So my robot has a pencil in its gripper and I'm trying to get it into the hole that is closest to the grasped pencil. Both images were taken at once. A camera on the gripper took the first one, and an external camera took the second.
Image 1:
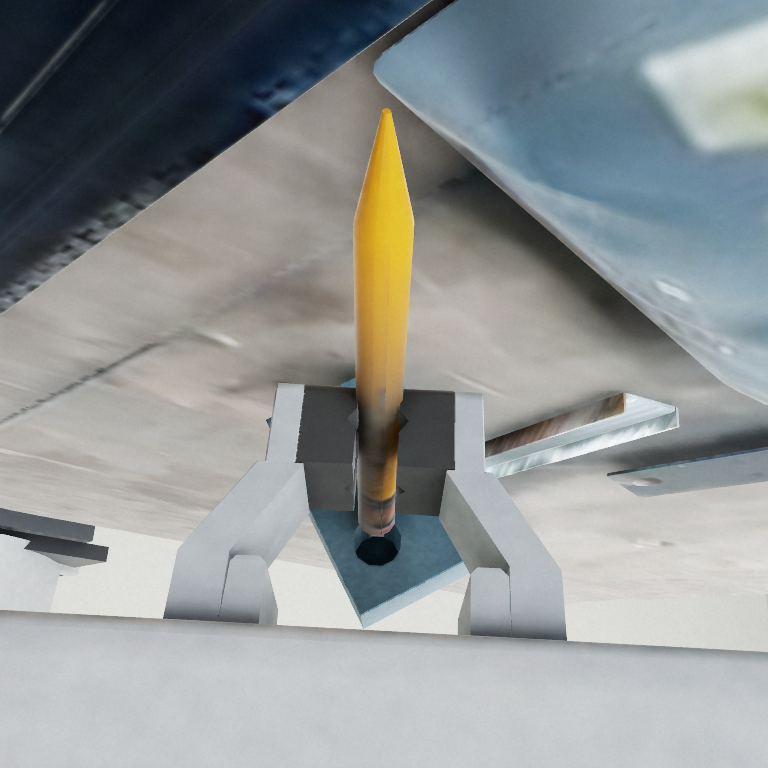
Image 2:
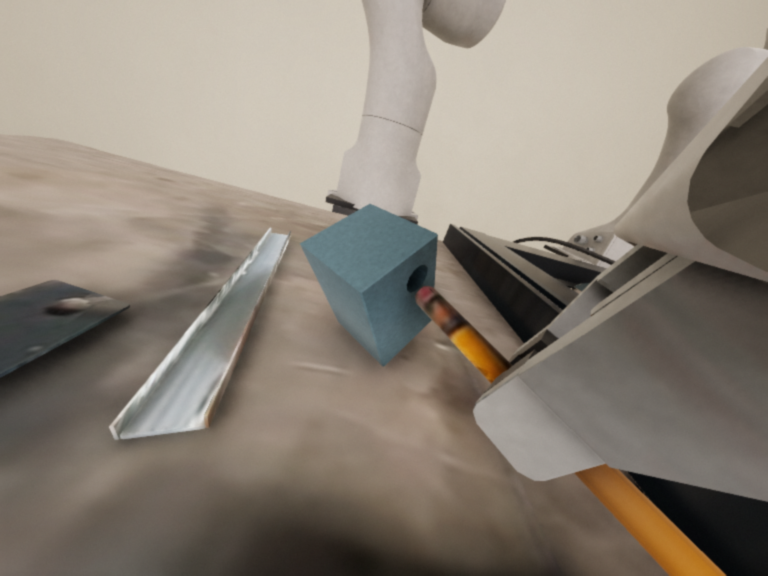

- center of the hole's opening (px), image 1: (376, 541)
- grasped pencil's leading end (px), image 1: (376, 522)
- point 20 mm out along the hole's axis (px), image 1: (376, 523)
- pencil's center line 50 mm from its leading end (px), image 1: (379, 399)
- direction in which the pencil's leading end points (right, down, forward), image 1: [-0.02, 0.57, 0.82]
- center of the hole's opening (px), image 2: (417, 278)
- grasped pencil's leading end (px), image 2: (421, 291)
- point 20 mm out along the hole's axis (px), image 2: (466, 309)
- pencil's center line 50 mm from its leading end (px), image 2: (547, 421)
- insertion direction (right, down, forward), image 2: [-0.68, -0.49, 0.55]
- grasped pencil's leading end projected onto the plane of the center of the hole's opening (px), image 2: (414, 287)
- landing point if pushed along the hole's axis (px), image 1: (376, 525)
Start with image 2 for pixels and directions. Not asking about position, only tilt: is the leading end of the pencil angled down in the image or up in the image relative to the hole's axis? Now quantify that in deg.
up, 12.2°
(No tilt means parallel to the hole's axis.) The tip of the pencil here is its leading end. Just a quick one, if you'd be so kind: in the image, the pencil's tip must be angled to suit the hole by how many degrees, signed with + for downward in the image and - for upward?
+12.2°
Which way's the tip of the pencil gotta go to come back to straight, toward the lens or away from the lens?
Away
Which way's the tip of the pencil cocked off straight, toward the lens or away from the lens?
Toward
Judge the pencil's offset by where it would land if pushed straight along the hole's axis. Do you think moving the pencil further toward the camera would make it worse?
No
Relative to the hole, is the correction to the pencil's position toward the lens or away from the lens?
Toward the lens
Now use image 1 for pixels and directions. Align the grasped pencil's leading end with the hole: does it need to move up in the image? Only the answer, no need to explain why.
no
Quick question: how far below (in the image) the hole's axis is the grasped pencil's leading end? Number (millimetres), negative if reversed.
-3.6
